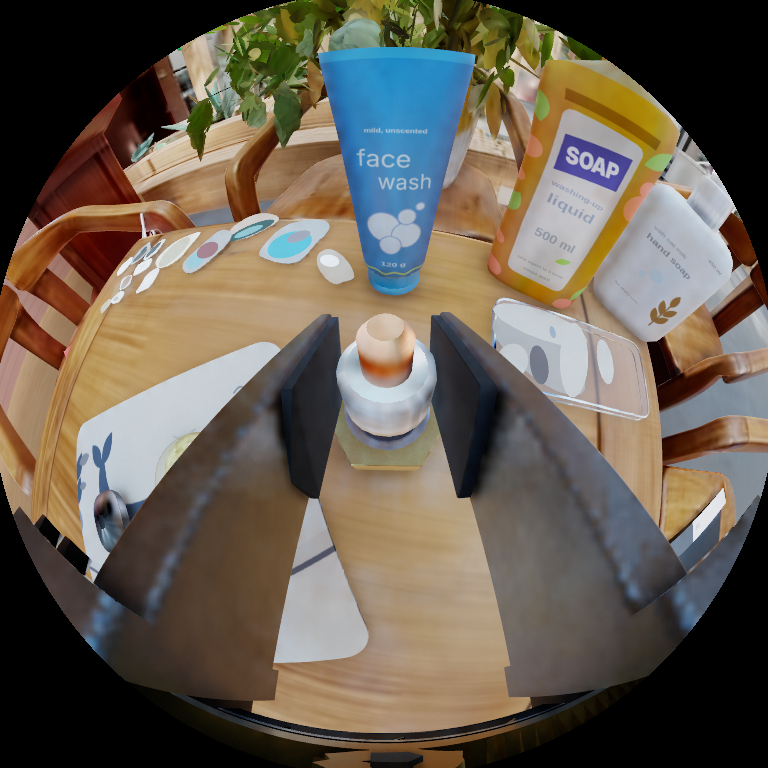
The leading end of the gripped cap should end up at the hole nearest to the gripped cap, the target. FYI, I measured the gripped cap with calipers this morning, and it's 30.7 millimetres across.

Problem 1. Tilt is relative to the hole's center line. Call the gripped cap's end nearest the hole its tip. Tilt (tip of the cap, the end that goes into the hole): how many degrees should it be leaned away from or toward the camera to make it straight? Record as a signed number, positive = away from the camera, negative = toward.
9°

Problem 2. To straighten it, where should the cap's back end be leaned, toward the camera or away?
It should be leaned toward the camera.

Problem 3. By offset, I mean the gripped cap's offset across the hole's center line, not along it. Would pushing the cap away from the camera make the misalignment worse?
No

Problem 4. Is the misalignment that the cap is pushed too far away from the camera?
No

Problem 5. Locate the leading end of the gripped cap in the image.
(387, 395)

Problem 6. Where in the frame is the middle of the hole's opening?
(387, 407)

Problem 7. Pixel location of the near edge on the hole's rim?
(388, 441)

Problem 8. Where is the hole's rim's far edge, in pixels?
(386, 374)

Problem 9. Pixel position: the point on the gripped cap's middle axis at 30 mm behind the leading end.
(385, 342)

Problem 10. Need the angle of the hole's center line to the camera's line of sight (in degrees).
17°

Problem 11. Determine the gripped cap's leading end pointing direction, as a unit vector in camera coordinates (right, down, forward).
[0.03, 0.51, 0.86]

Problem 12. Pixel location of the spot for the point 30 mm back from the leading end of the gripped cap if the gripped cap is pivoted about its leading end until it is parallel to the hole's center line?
(386, 356)

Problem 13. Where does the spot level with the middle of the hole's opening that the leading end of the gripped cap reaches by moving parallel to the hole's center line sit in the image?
(388, 417)

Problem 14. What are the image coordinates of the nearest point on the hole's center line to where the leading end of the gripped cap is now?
(386, 382)

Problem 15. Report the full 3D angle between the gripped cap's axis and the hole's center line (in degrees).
9°
